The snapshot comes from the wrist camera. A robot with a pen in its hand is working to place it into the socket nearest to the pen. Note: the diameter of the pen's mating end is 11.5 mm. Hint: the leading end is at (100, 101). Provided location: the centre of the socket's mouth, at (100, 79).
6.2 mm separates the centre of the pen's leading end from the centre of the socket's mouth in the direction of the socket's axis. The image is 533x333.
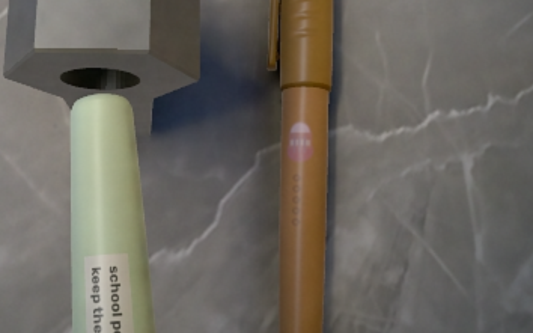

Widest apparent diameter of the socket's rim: 81 px
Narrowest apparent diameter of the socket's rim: 22 px
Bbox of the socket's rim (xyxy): [59, 67, 140, 89]
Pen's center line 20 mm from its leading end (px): (108, 228)
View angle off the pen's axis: 68°
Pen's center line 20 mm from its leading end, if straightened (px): (95, 230)
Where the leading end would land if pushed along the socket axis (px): (102, 63)
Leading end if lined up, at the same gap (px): (98, 114)
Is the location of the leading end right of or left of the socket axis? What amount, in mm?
0 mm
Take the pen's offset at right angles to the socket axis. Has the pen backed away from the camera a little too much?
No
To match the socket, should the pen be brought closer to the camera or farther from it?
Farther
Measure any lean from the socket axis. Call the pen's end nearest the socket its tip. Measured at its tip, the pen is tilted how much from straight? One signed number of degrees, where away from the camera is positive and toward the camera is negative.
+9°
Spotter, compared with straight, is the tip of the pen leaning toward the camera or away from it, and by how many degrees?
Away from the camera, 9°
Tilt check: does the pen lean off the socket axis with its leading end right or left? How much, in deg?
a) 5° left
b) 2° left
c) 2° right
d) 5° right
a
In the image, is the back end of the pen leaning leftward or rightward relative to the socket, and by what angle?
Rightward, 5°
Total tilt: 10°
